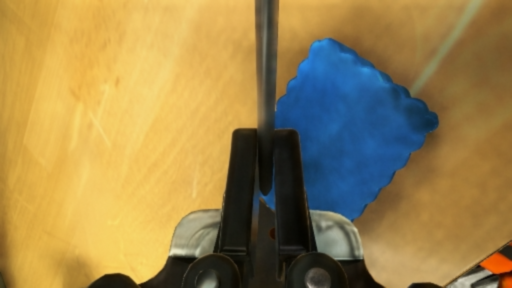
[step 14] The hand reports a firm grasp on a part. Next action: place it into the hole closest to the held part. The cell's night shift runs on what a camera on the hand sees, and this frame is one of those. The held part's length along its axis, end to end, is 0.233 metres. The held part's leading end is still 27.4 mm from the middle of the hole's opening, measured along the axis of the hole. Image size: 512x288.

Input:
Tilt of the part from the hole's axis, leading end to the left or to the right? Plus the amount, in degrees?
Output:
1° right
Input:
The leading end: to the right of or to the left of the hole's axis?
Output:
Left
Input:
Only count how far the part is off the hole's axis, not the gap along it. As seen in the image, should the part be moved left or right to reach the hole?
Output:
Right
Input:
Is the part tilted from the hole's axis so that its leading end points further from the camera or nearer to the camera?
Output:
Further
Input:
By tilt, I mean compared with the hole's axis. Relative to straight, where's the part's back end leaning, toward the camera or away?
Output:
It's leaning toward the camera.
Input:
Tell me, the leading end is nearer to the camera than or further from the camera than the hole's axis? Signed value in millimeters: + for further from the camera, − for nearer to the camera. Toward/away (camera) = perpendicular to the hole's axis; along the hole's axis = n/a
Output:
-4.3
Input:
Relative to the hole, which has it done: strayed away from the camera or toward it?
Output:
toward
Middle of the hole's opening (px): (277, 233)
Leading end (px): (265, 194)
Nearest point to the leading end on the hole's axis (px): (279, 185)
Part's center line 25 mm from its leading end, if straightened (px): (266, 133)
